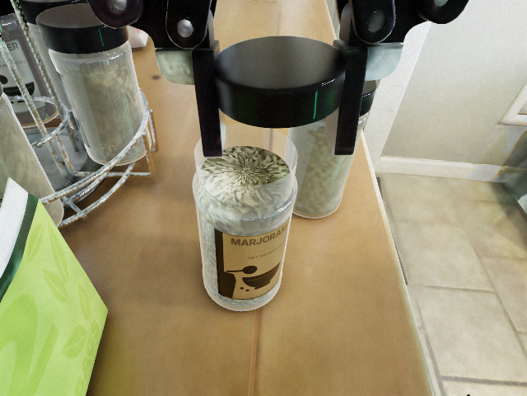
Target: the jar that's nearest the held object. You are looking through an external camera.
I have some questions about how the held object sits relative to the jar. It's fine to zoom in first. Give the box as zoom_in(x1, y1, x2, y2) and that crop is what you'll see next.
zoom_in(130, 50, 340, 260)
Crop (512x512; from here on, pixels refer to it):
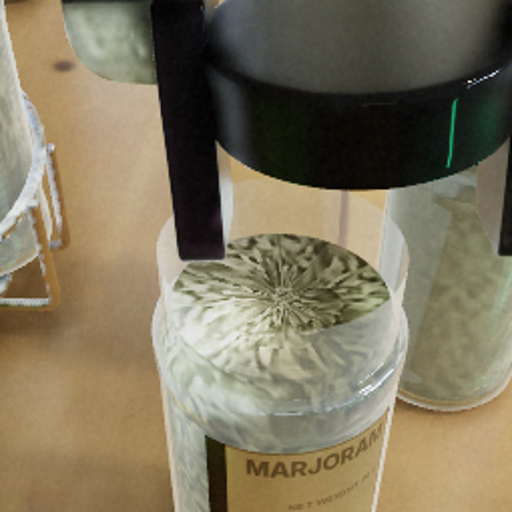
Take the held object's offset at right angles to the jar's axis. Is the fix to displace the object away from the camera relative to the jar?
No
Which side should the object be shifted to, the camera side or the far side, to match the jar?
The camera side, 6.2 mm.
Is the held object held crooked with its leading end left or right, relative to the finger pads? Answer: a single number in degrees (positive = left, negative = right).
-2
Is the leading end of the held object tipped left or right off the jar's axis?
right
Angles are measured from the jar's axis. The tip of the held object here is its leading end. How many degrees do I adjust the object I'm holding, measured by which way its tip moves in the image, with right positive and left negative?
-6°
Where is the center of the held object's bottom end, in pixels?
[361, 107]
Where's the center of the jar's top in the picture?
[282, 299]
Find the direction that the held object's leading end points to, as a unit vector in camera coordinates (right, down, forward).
[0.04, 0.71, 0.70]
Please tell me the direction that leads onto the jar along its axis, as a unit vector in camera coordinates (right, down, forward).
[-0.06, 0.71, 0.70]
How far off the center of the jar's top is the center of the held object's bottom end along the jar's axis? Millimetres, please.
32.2 mm
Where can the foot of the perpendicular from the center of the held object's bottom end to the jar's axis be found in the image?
[288, 123]
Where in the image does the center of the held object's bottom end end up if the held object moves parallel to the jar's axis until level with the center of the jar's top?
[344, 280]
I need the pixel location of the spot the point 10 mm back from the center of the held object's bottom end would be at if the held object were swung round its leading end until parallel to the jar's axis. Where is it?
[368, 40]
